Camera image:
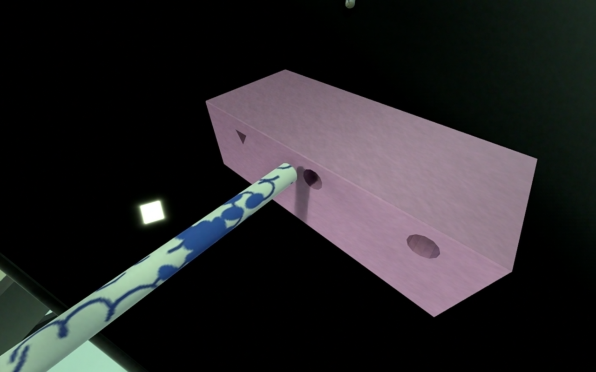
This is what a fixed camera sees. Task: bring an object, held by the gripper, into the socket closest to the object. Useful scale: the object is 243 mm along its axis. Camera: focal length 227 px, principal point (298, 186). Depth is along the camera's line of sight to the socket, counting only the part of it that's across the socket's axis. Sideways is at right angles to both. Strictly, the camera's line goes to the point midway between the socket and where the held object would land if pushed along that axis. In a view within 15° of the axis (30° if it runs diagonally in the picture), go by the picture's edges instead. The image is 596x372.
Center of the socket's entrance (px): (312, 179)
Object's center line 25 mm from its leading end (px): (229, 215)
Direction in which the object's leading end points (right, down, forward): [0.68, -0.53, 0.51]
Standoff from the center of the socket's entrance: 0.007 m
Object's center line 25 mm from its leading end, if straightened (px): (230, 216)
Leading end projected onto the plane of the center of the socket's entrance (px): (303, 161)

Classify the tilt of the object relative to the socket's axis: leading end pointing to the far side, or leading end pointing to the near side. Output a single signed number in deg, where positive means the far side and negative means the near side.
-1

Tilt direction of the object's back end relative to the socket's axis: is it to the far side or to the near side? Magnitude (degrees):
1° to the far side

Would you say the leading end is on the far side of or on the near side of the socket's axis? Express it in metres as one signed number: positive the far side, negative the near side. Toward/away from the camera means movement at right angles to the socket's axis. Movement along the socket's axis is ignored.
-0.003

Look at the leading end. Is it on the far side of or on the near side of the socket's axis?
Near side

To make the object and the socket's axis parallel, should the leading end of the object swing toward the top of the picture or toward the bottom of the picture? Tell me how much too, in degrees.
1° up
